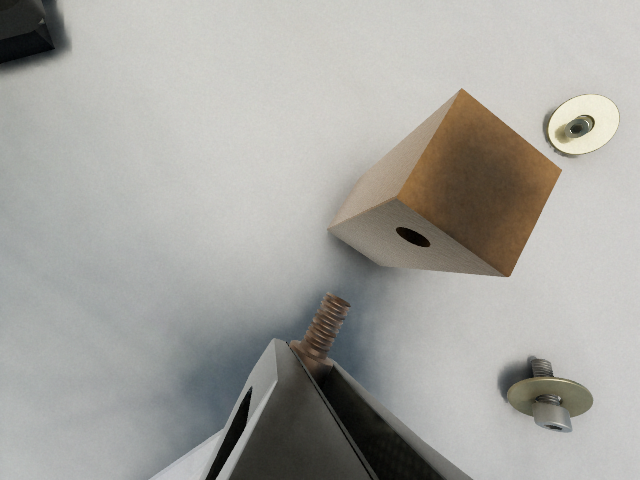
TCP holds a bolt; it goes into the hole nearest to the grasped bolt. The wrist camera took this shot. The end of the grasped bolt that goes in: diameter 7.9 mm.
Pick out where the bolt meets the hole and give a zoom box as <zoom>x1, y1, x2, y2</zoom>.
<zoom>200, 170, 450, 420</zoom>
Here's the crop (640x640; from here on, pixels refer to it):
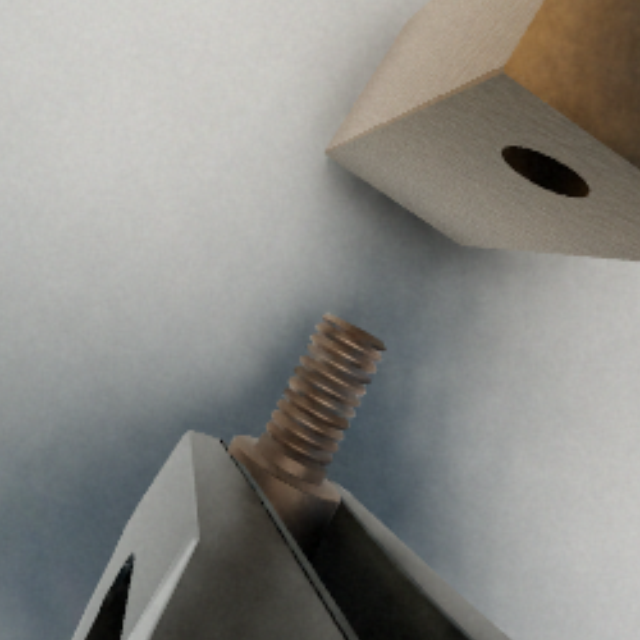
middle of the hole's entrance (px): (544, 172)
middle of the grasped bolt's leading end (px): (356, 327)
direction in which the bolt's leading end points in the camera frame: [0.46, -0.87, 0.17]
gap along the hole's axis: 25.4 mm
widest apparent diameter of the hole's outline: 98 px
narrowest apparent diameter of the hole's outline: 31 px
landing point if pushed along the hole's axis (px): (470, 135)
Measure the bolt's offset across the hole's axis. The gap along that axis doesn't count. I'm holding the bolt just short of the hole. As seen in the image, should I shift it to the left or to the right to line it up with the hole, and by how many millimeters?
To the right, 9.0 mm
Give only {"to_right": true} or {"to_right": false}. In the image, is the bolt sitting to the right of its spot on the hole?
{"to_right": false}
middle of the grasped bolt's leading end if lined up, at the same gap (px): (429, 373)
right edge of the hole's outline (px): (588, 195)
